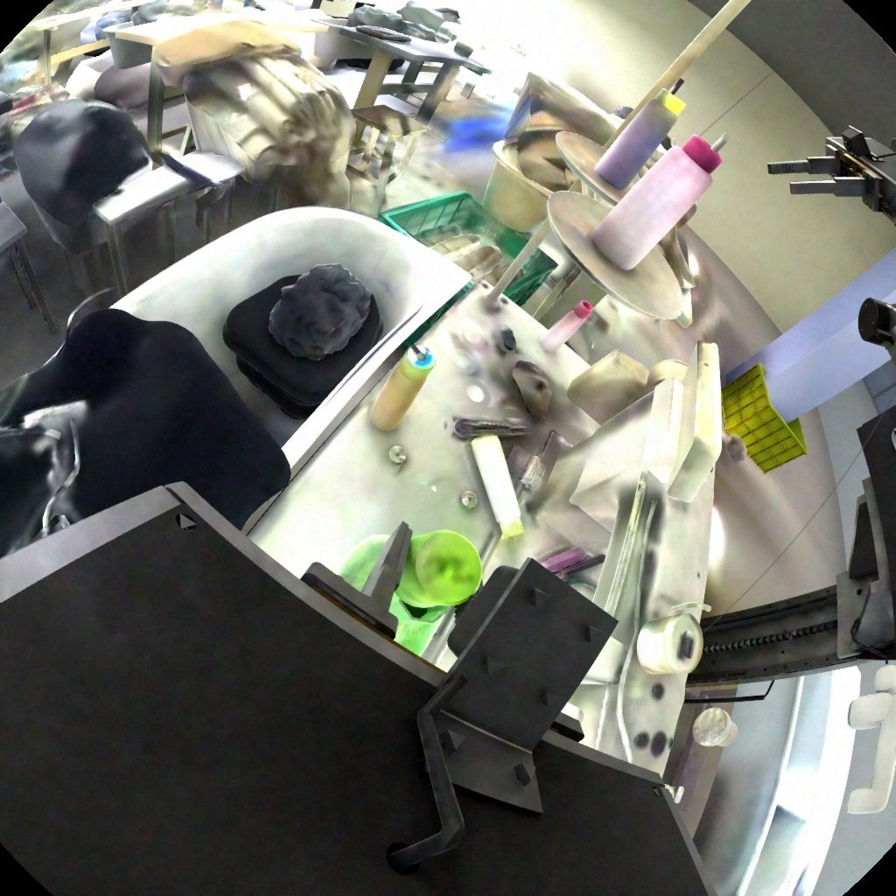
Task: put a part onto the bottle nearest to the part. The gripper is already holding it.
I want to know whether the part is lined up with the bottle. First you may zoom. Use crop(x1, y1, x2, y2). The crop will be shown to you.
crop(330, 450, 520, 640)
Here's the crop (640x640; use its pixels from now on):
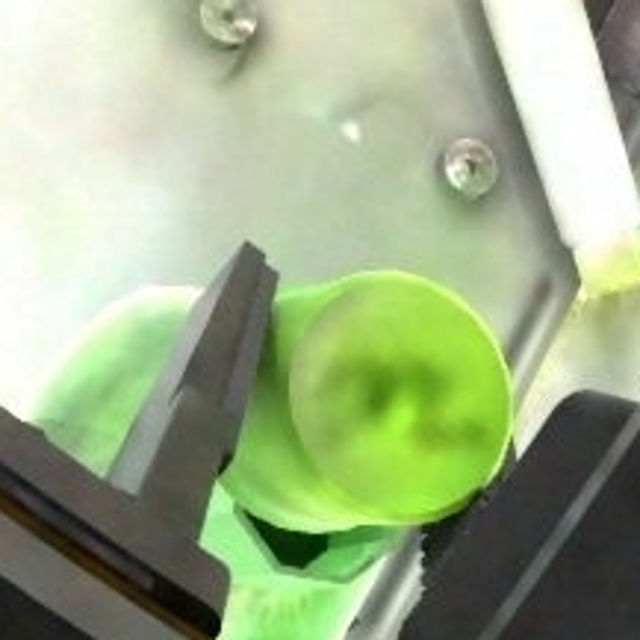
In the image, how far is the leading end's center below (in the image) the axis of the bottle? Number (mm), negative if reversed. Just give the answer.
-12.8
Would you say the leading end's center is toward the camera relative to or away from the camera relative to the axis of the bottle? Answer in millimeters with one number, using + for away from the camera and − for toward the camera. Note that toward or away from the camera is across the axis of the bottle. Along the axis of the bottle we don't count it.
-3.9
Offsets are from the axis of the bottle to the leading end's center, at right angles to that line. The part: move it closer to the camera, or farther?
Farther
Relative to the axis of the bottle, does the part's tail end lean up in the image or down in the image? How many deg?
Down, 1°
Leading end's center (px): [309, 409]
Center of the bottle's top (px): [324, 491]
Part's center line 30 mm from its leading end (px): [389, 379]
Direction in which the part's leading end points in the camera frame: [-0.40, 0.39, 0.83]
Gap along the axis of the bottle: 14.7 mm
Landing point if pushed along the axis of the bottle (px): [276, 422]
